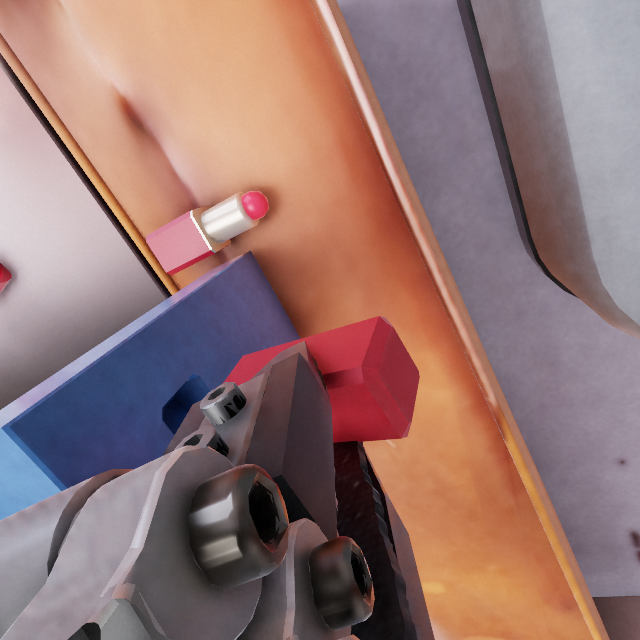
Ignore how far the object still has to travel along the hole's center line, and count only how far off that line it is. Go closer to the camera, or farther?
Farther.

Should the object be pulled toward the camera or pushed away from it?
pushed

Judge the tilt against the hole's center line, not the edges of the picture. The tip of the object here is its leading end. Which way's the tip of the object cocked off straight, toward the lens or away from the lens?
Away

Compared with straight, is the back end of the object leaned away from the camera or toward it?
Toward the camera

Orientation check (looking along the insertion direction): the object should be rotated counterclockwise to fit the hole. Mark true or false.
False

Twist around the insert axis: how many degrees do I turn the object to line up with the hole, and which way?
7°, clockwise

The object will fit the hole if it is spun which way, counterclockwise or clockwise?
clockwise

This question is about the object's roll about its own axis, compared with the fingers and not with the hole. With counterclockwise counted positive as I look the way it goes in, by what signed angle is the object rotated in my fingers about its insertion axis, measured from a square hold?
7°

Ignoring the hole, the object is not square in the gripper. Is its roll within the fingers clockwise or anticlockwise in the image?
Anticlockwise

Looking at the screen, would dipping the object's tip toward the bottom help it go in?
Yes

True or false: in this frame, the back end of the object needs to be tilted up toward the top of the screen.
True
